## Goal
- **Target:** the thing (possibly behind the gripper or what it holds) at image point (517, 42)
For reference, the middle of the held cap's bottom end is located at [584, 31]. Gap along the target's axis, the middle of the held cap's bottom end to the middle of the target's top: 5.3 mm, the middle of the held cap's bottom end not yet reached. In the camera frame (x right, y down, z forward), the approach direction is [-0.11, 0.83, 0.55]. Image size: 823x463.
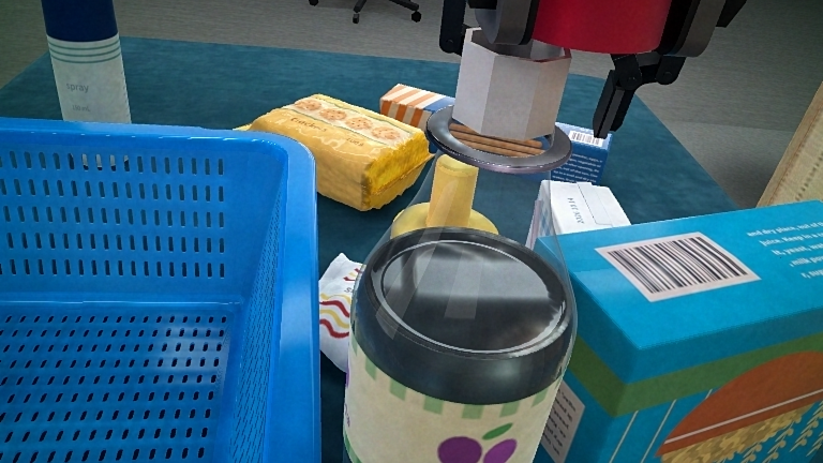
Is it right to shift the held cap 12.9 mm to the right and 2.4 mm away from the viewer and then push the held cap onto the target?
No. That move goes the wrong way. Tilt the held cap's top 2° to the right, pivoting on its bottom. Shift the held cap 12.9 mm to the left and 2.4 mm away from the viewer. Then push it straight on.
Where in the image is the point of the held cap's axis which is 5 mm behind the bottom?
[590, 6]
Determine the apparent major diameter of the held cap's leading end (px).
148 px
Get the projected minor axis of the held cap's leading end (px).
35 px
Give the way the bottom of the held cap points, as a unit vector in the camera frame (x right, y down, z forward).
[-0.07, 0.84, 0.53]
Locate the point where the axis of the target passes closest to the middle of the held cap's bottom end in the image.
[522, 17]
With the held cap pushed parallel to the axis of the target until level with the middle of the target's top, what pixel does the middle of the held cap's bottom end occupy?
[577, 57]
